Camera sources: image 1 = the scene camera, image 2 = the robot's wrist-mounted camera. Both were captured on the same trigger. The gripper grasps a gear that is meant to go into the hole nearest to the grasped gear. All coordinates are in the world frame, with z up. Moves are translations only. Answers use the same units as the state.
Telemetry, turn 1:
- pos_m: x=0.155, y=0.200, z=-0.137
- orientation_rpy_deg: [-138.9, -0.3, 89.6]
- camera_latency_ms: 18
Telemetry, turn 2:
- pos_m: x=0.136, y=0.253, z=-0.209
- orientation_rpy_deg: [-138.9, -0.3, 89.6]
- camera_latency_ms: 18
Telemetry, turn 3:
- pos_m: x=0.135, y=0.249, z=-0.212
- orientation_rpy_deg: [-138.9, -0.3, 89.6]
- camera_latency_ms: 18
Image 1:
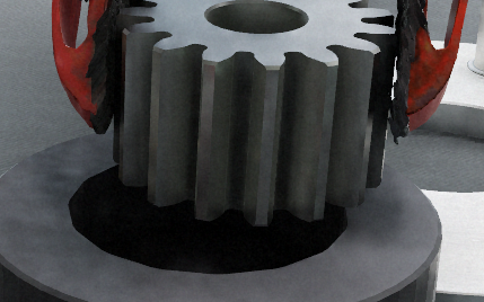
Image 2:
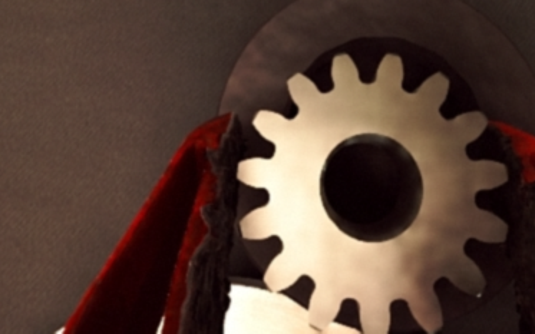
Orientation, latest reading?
[-138.9, -0.3, 89.6]
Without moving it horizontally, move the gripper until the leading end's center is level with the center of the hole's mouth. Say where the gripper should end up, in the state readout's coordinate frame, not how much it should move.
x=0.135, y=0.249, z=-0.216
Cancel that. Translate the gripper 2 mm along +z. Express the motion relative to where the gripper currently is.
x=0.000, y=0.000, z=0.002
